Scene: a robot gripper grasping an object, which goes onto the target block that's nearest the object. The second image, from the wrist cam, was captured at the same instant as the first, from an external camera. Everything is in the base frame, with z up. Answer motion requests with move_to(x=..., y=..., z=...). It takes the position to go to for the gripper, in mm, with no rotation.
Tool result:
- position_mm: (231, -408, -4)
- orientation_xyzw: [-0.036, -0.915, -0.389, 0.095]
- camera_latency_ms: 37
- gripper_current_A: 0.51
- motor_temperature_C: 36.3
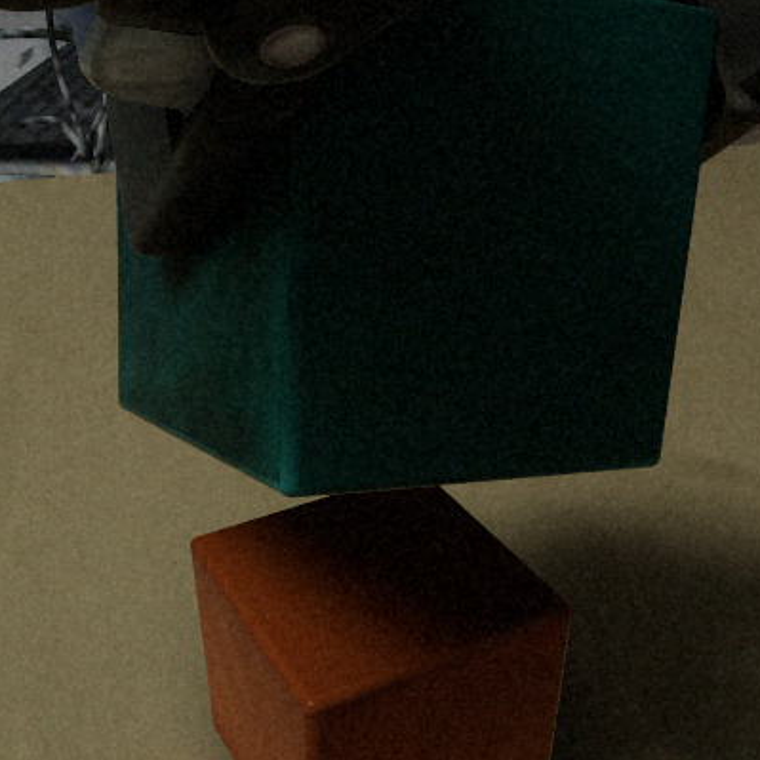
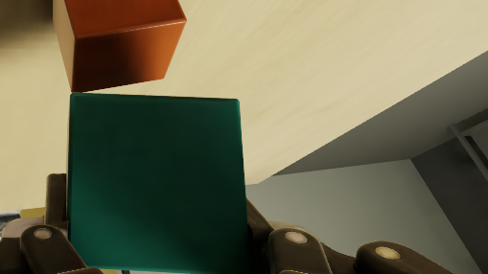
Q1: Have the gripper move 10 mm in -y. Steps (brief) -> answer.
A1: Now at (231, -408, -4)
Move by (0, -10, 0)
x: 231 + 0 = 231
y: -408 - 10 = -418
z: -4 + 0 = -4
So: move_to(x=231, y=-418, z=-4)

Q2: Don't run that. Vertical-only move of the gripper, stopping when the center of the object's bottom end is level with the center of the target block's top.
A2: move_to(x=231, y=-408, z=-25)
